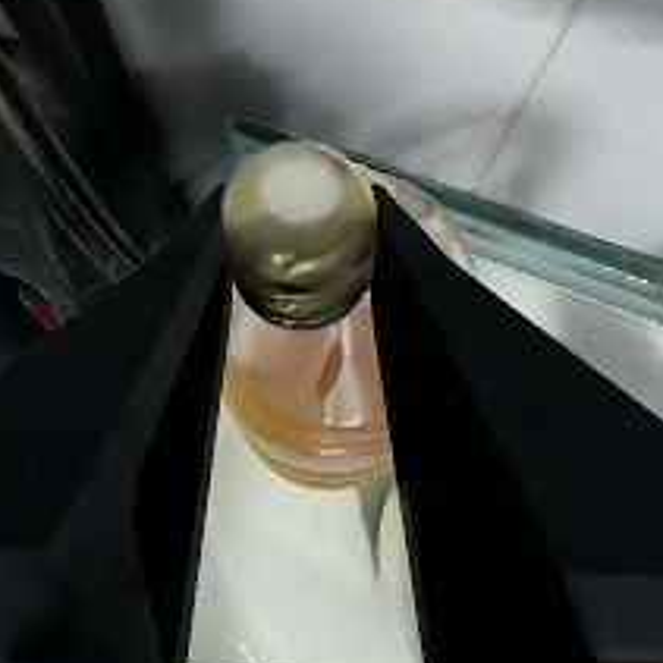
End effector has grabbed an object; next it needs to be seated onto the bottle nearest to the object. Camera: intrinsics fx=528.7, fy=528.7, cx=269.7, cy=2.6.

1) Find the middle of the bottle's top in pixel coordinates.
(350, 210)

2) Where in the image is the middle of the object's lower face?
(300, 249)

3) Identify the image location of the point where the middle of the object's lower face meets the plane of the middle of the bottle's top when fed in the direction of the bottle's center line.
(300, 258)

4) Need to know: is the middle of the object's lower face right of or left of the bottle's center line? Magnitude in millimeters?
9.5 mm left

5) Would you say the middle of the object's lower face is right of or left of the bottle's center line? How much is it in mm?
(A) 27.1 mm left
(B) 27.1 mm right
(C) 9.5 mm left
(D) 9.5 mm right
C

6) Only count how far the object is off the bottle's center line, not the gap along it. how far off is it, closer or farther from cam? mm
closer, 11.9 mm

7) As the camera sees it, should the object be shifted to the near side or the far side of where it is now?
the far side
